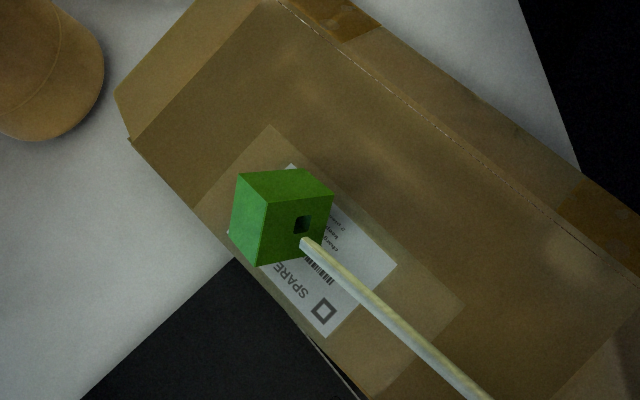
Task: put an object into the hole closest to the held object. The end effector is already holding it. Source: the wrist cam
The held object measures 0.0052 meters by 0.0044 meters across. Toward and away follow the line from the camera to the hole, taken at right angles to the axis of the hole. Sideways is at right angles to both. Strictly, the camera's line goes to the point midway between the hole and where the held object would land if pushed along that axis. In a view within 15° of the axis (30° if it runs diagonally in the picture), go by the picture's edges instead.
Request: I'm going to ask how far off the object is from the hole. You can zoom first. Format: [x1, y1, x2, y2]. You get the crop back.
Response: [260, 190, 370, 300]
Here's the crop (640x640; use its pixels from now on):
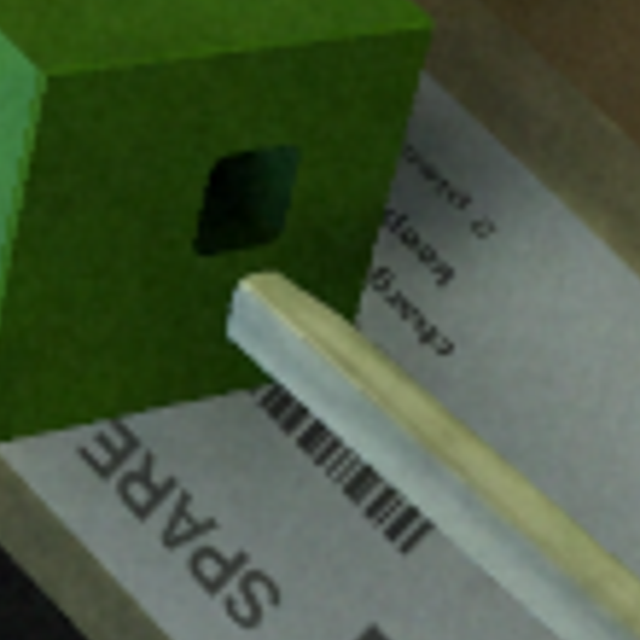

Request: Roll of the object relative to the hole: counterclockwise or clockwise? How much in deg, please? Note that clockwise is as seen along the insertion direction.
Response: Hard to tell from this view: somewhere between 20 degrees clockwise and 9 degrees counterclockwise. A closer look or another angle would help.

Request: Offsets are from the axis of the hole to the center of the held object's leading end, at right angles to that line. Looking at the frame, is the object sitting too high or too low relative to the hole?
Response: Too low

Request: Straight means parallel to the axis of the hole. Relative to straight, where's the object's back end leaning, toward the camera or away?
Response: It's leaning away from the camera.

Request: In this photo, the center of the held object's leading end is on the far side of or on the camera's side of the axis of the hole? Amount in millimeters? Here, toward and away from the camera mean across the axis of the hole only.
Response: Camera's side, 1.9 mm

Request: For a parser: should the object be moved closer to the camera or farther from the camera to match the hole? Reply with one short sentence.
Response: It should be moved farther from the camera.

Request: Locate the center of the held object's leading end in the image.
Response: [249, 300]

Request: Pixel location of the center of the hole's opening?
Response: [247, 200]

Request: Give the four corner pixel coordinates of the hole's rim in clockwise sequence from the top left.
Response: [213, 156], [305, 141], [279, 243], [189, 259]

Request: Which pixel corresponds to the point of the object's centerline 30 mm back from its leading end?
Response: [547, 567]

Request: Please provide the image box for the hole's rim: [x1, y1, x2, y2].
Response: [189, 141, 305, 259]

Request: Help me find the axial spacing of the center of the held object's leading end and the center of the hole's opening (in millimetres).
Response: 8.1 mm

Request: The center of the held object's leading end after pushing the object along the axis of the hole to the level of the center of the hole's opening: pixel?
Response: [186, 237]

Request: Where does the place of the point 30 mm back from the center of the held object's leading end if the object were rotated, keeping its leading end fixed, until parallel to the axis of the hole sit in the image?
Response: [513, 566]
